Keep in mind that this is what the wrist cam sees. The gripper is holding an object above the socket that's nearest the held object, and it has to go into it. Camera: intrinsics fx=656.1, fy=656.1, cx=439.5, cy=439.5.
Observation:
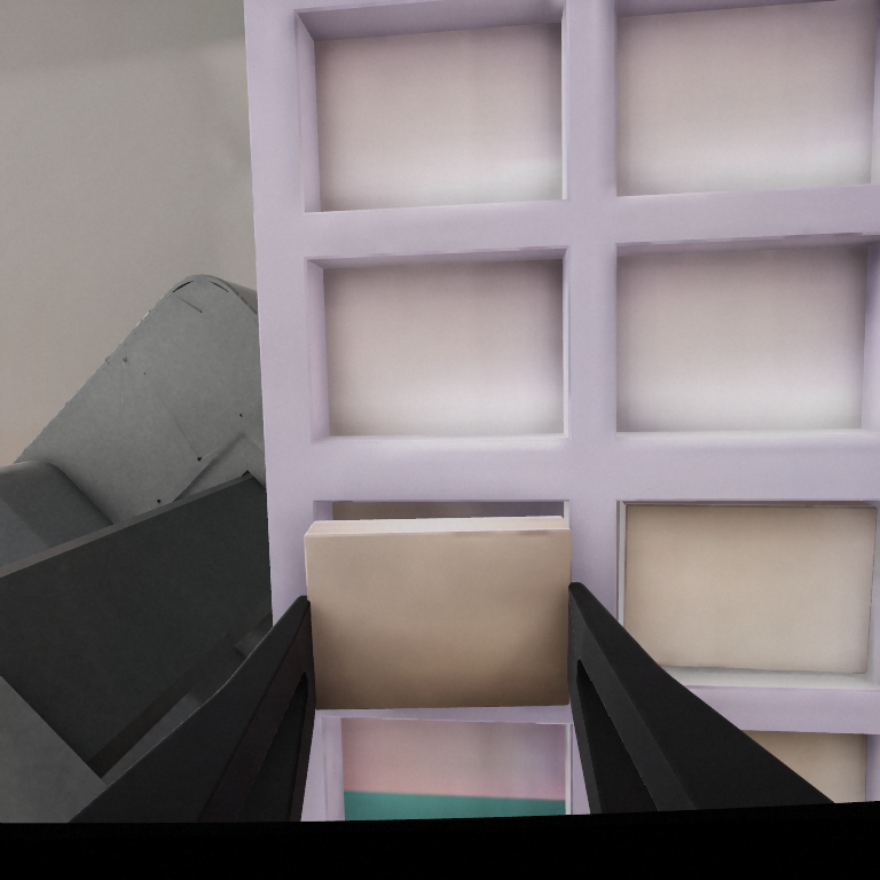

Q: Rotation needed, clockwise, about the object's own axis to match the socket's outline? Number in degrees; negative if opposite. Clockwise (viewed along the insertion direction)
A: 0

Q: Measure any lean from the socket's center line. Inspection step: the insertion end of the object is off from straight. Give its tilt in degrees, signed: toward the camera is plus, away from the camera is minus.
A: 2°

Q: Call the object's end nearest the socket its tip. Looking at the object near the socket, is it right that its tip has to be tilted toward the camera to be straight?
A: No

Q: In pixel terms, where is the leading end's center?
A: [439, 602]

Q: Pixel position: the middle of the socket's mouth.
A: [441, 592]

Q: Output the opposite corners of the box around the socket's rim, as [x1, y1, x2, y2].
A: [314, 500, 571, 684]

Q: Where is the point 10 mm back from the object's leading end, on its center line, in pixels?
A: [439, 622]

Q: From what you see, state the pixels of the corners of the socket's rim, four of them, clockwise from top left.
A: [314, 501], [570, 500], [571, 684], [321, 677]

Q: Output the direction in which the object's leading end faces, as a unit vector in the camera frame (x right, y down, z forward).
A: [0.01, -0.17, 0.99]

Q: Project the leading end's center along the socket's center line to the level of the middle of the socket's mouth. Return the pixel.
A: [442, 593]

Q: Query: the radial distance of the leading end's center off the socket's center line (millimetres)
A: 0.4 mm
